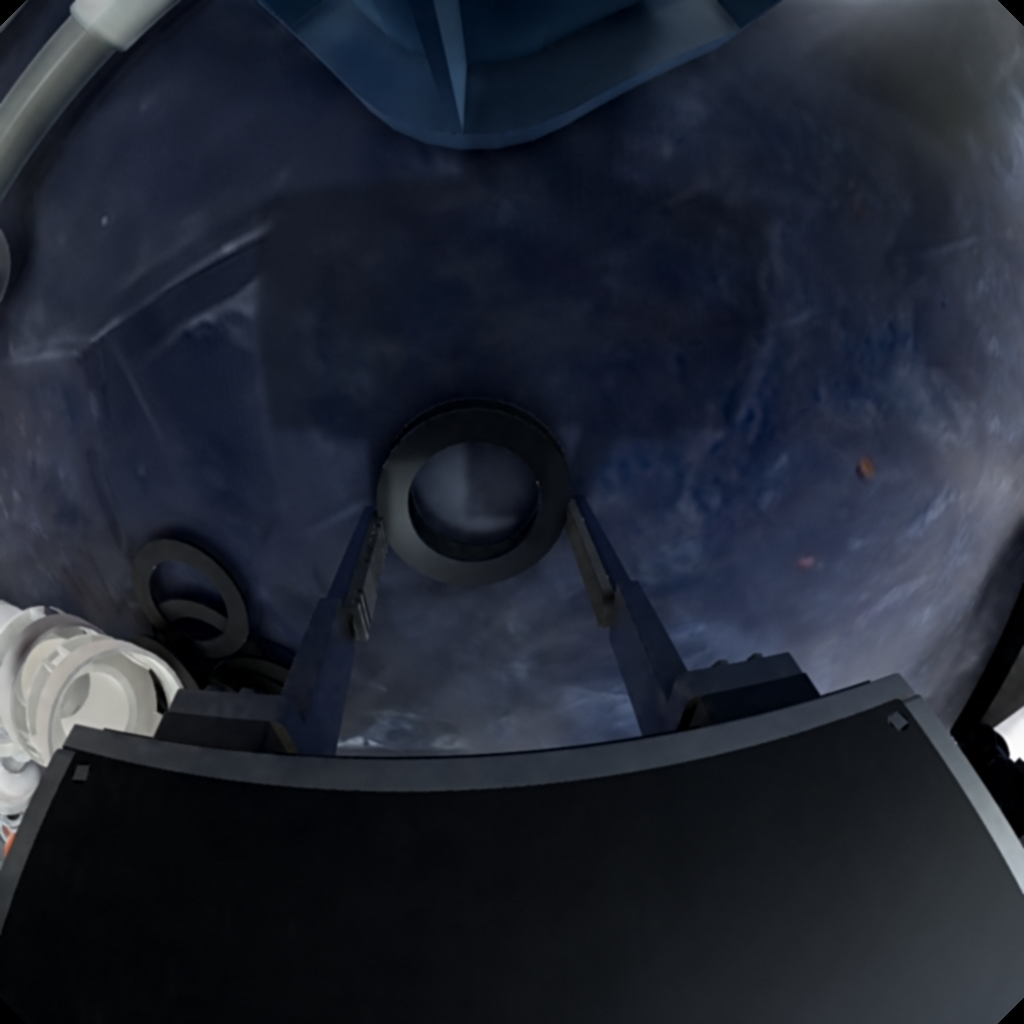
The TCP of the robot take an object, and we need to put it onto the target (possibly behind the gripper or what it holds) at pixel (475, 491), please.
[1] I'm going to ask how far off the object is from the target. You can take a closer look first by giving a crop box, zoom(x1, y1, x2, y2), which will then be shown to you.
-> zoom(290, 300, 650, 660)
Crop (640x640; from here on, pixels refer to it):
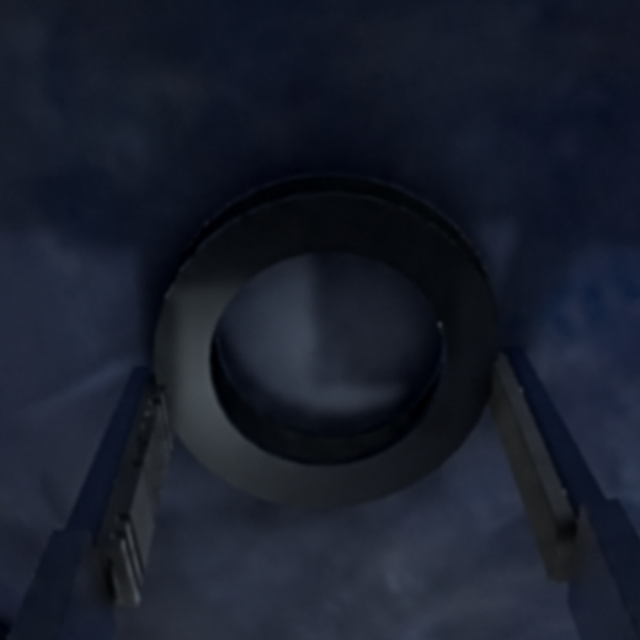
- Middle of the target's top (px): [329, 340]
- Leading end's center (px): [327, 360]
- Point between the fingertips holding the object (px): [328, 386]
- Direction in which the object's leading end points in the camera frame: [-0.13, -0.45, 0.88]
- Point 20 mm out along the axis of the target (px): [326, 391]
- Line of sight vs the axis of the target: 26°
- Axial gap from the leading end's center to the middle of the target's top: 4.5 mm
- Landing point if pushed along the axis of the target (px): [328, 349]
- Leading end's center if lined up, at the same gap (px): [329, 351]

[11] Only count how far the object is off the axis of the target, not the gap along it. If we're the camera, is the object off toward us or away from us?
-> away from us

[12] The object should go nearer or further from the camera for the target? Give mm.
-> Nearer, 1.9 mm.

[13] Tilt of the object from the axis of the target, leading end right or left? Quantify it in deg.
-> Left, 5°

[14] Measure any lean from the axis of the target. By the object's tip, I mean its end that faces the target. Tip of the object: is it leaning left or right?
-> Left.
